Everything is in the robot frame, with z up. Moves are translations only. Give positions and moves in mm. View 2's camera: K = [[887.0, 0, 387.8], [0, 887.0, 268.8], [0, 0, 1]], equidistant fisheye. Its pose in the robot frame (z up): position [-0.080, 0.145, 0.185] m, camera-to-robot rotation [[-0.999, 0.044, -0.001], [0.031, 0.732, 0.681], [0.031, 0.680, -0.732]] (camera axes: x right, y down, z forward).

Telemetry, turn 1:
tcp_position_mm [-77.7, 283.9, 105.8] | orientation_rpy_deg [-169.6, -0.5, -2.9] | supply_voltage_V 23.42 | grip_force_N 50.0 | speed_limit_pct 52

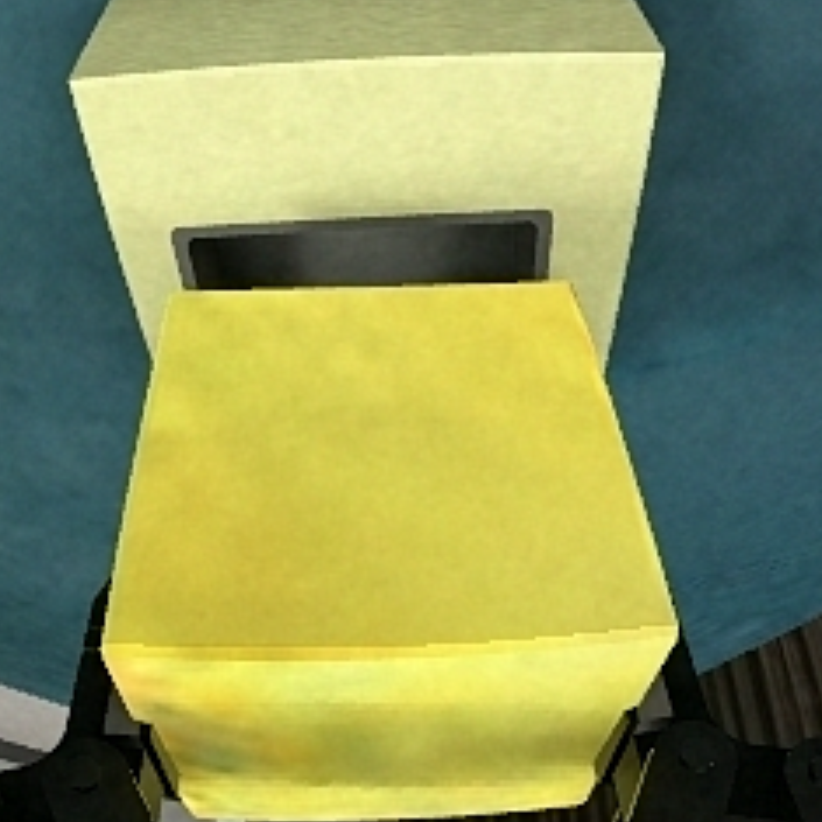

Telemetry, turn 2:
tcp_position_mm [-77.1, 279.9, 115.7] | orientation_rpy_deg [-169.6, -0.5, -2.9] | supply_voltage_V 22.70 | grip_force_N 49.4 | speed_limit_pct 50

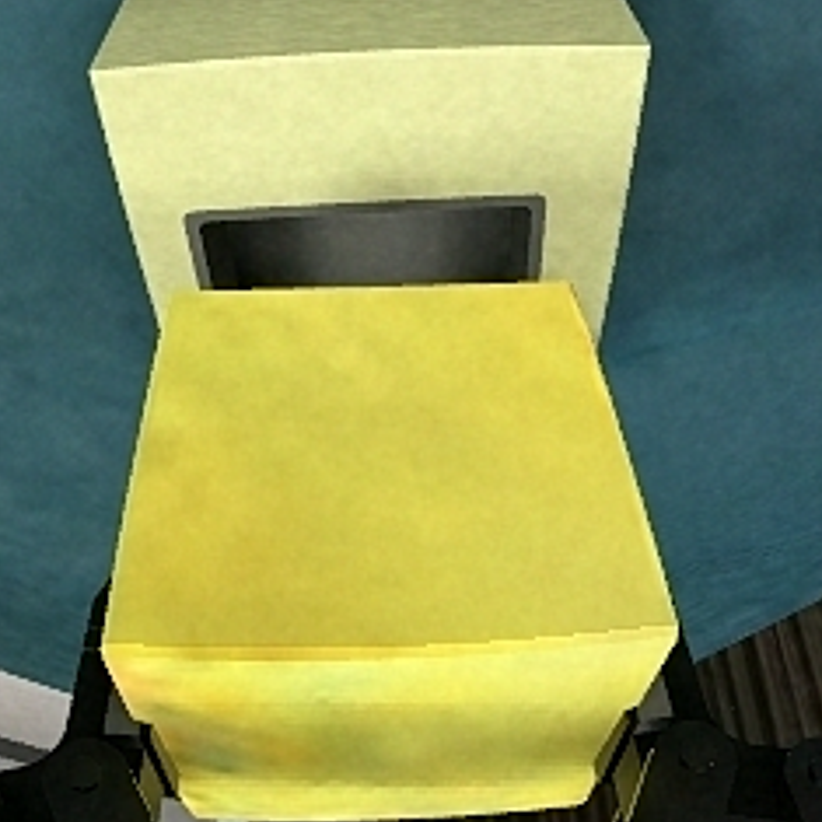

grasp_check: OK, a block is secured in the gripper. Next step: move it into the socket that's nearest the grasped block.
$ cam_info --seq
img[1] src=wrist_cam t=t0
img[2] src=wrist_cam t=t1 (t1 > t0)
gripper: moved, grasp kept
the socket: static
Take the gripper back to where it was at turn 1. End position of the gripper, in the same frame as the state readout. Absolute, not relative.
[-77.7, 283.9, 105.8]
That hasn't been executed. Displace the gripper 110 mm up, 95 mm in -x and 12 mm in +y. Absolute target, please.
[-172.1, 291.9, 225.7]
